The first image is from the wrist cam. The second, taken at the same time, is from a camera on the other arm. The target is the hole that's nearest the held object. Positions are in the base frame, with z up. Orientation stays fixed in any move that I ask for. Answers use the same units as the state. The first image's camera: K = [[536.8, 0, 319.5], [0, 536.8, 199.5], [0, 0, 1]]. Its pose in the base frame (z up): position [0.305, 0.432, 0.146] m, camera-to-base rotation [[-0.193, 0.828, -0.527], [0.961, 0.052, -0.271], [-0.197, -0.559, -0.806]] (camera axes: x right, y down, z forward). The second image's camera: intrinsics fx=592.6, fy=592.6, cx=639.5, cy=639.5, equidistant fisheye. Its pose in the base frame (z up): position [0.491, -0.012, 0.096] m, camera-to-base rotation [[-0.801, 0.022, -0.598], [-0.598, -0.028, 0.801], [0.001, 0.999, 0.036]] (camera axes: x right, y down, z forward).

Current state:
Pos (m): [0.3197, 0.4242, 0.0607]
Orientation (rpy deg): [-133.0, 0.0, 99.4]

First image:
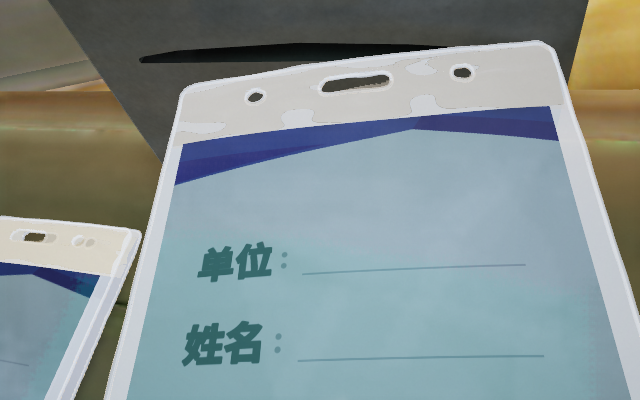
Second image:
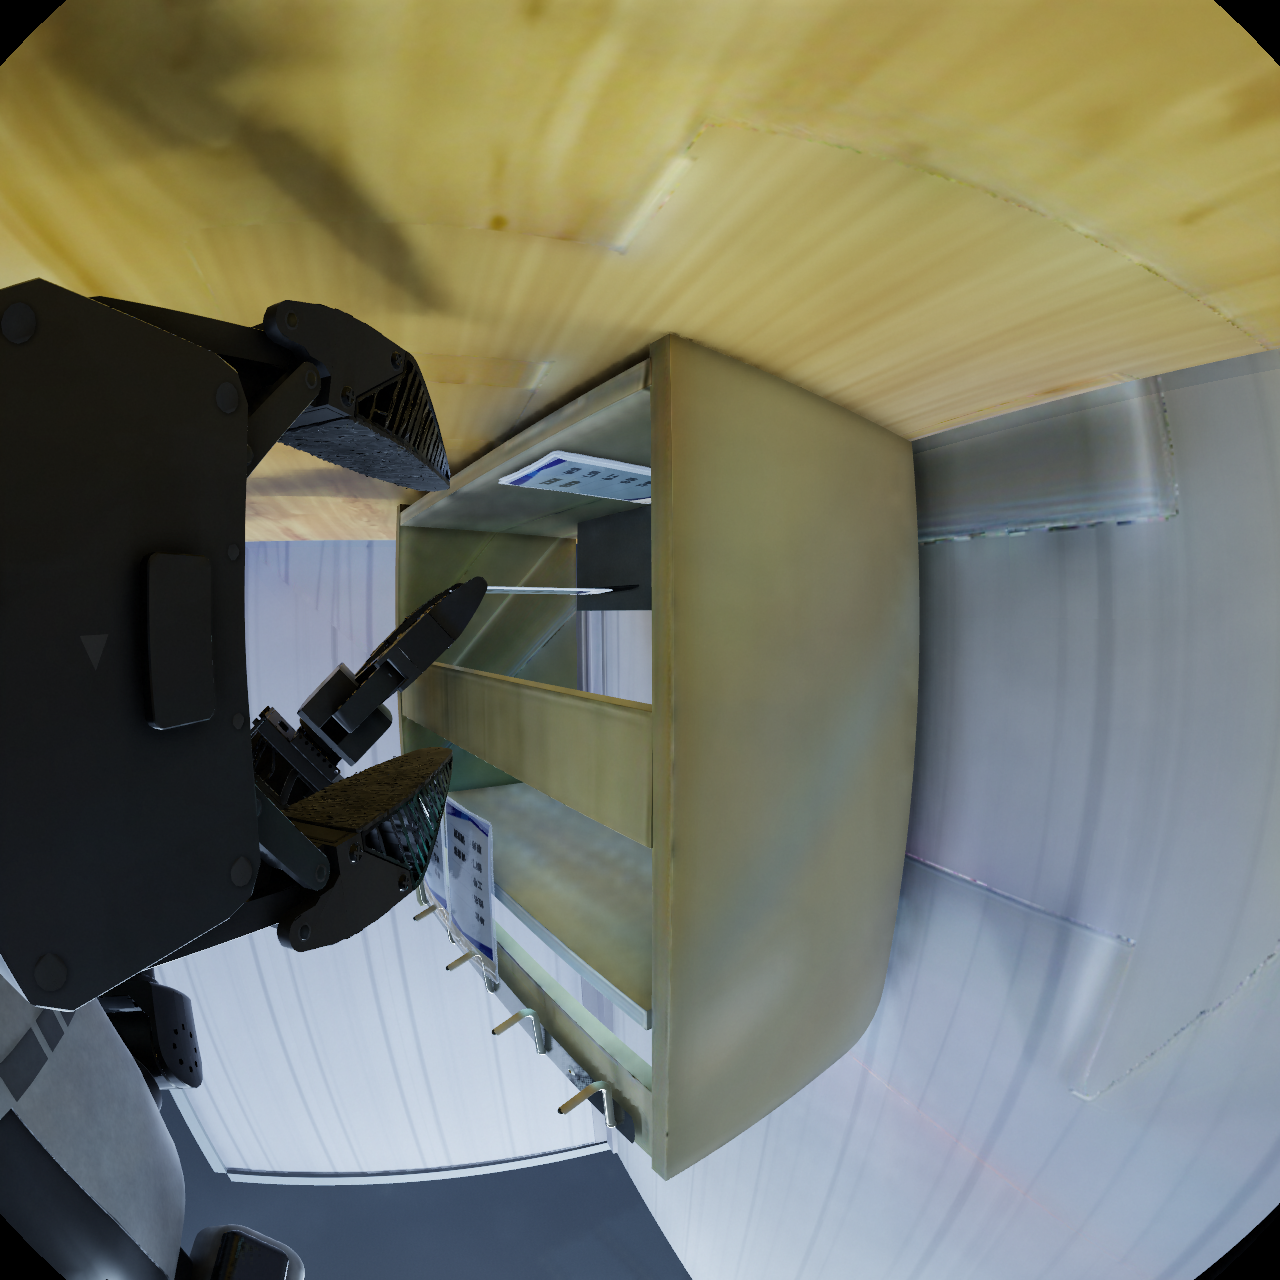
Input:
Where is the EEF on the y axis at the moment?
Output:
0.4242

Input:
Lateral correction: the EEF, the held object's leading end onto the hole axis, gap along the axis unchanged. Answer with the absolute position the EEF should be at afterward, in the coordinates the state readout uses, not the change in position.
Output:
[0.3197, 0.4083, 0.0587]
